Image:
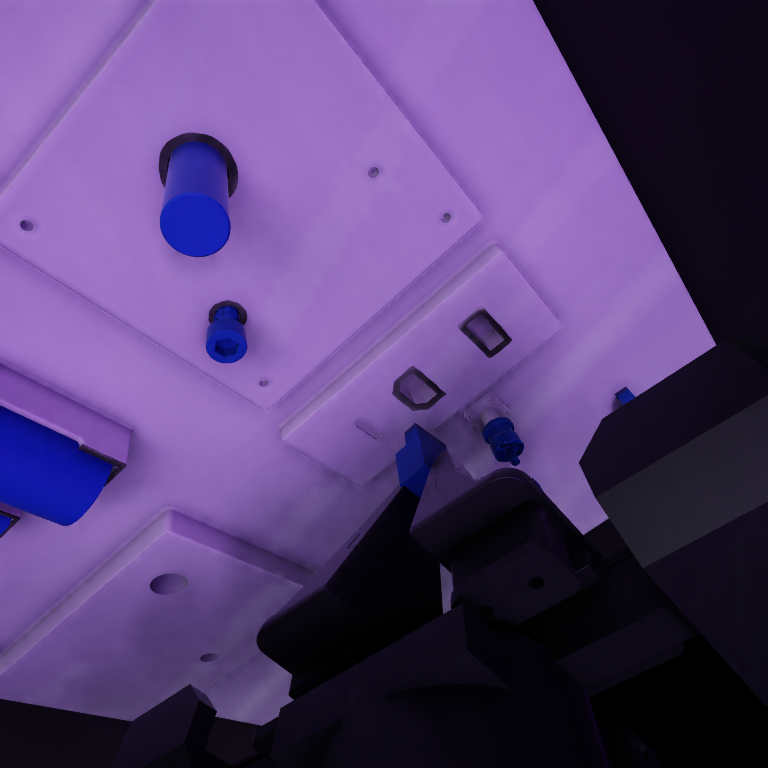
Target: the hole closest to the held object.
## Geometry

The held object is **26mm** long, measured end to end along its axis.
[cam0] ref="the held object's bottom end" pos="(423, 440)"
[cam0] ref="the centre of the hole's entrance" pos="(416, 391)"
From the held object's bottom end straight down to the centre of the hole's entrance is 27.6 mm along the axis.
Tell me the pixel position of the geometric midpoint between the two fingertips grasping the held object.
(434, 469)
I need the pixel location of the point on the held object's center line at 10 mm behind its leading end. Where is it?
(427, 457)
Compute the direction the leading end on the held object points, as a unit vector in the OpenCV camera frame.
[-0.08, -0.56, 0.83]
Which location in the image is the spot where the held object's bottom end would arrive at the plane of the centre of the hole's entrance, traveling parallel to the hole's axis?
(404, 395)
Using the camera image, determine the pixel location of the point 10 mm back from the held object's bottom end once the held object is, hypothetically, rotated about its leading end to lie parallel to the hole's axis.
(431, 458)
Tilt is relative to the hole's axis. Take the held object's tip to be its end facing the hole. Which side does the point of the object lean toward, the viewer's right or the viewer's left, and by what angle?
The viewer's right, 6.9°
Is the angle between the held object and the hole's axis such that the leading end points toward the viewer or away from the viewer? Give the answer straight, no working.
Away
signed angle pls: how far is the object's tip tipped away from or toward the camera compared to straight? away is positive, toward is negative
+7.2°
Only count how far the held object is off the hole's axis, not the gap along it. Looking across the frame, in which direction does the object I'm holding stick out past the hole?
To the left.
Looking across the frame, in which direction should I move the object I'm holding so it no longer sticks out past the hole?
To the right.
